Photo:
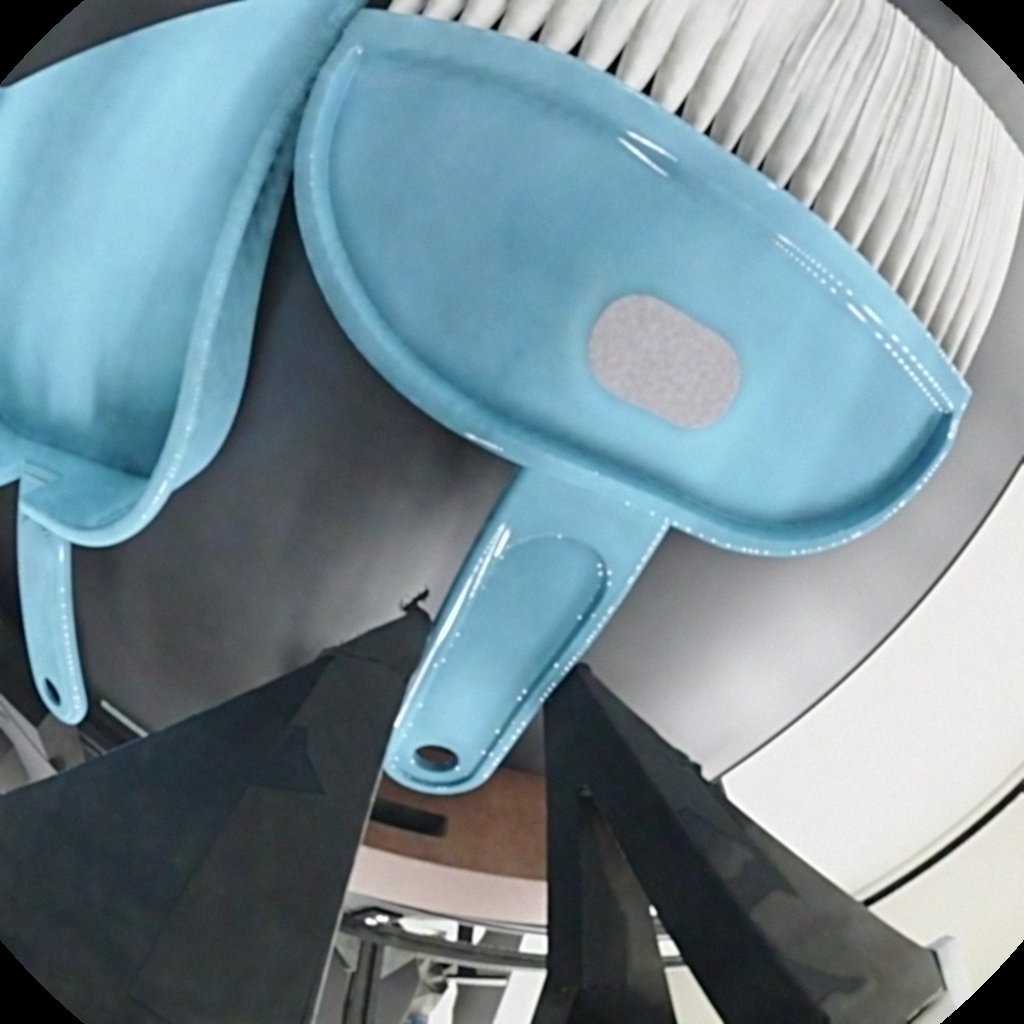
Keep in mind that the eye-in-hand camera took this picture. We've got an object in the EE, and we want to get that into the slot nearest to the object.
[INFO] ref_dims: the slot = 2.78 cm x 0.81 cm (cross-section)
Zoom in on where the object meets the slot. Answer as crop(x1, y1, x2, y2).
crop(220, 350, 760, 890)
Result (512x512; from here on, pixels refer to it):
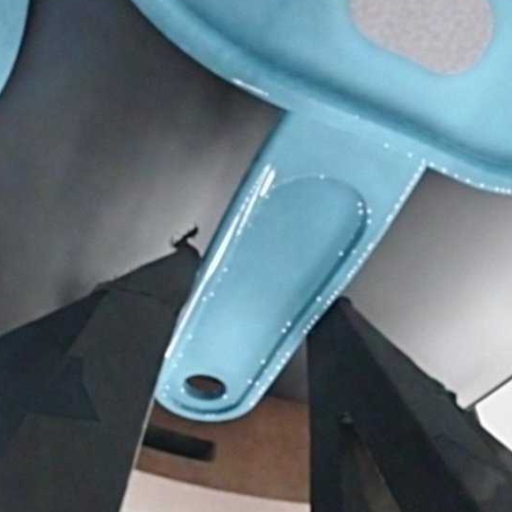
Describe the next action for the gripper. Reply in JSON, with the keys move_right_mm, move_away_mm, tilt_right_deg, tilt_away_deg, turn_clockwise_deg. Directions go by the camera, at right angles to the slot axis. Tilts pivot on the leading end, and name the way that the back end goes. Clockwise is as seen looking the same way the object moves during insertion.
{"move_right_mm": -0.1, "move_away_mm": 0.1, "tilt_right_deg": -4, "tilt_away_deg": -3, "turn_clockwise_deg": 0}
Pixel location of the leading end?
(187, 407)
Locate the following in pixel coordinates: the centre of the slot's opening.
(168, 441)
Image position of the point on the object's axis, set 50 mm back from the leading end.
(268, 284)
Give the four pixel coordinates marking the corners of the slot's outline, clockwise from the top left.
(127, 417), (213, 441), (211, 463), (121, 439)
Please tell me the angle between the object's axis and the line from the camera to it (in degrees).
35 deg
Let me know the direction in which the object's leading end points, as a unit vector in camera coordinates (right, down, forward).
[-0.44, 0.83, 0.35]
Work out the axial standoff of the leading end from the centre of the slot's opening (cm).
2.43 cm
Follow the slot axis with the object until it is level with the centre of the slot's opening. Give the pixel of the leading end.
(168, 442)
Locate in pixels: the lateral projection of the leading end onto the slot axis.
(187, 407)
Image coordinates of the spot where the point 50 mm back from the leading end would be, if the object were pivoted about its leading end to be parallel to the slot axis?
(251, 284)
